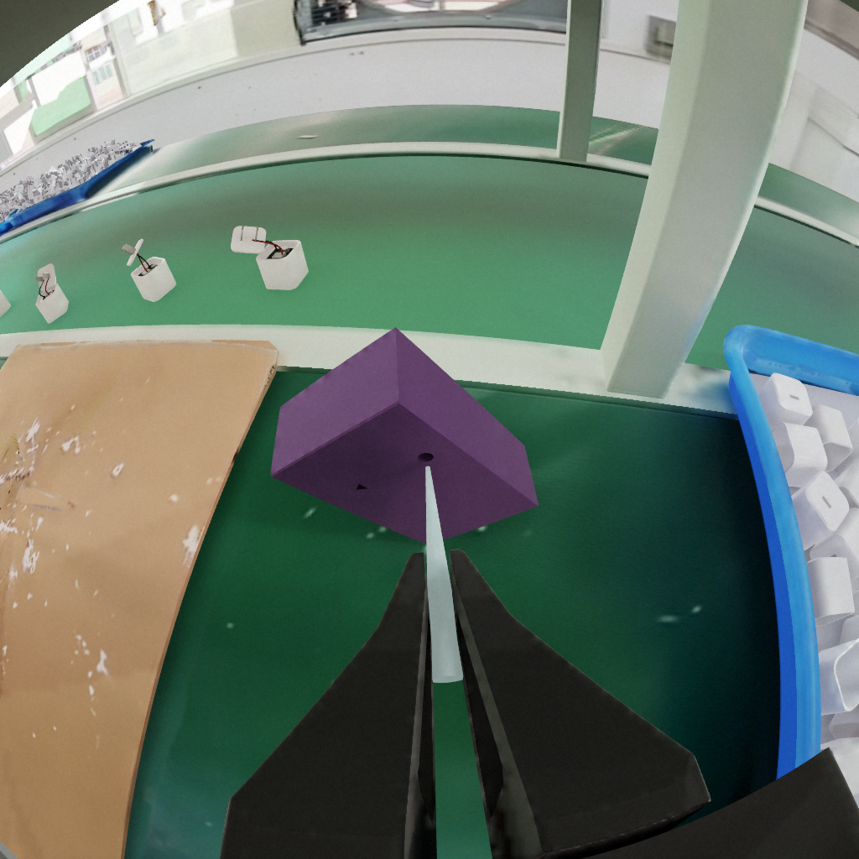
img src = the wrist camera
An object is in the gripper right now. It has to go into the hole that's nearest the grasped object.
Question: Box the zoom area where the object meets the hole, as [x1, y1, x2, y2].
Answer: [350, 430, 490, 570]
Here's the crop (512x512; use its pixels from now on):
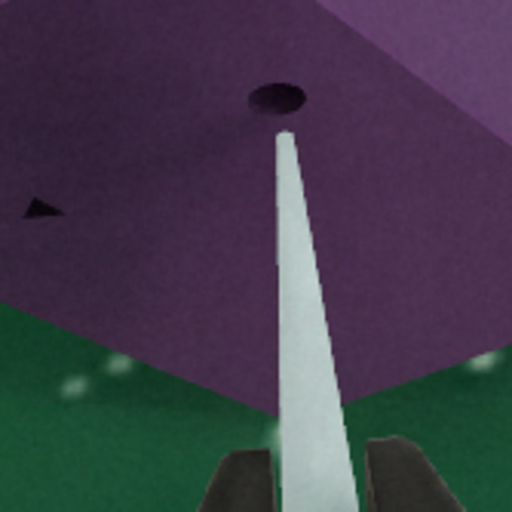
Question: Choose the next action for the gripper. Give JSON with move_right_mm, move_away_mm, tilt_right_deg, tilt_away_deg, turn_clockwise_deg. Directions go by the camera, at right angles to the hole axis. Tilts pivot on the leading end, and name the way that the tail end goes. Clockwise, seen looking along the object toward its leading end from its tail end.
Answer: {"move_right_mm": -0.4, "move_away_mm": -0.5, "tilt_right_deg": 0, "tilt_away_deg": 8, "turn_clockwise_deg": 0}
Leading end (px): [285, 137]
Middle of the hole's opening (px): [276, 99]
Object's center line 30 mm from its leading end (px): [314, 449]
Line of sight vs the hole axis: 58°
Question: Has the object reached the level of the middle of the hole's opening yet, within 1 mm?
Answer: No
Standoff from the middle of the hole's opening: 4 mm
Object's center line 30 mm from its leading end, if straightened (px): [316, 471]
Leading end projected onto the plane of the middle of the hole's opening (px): [281, 102]
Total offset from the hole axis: 1 mm
